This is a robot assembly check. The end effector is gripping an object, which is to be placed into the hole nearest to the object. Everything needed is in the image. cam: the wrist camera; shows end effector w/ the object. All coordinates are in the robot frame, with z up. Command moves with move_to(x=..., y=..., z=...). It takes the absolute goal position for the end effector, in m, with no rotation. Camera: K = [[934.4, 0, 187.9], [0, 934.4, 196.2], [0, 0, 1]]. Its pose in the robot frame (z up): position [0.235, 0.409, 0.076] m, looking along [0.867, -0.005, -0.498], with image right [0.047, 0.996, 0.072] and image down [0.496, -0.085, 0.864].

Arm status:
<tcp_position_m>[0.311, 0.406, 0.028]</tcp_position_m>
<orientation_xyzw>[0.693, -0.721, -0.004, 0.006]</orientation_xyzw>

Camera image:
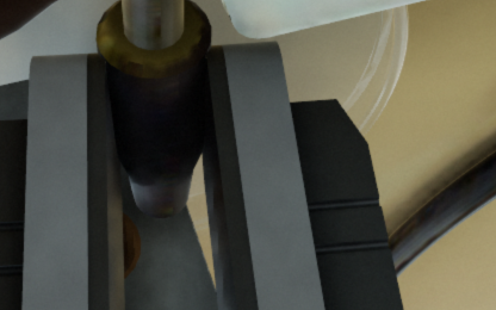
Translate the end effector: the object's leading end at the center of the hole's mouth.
move_to(x=0.319, y=0.397, z=0.029)
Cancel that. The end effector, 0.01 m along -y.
move_to(x=0.311, y=0.396, z=0.028)
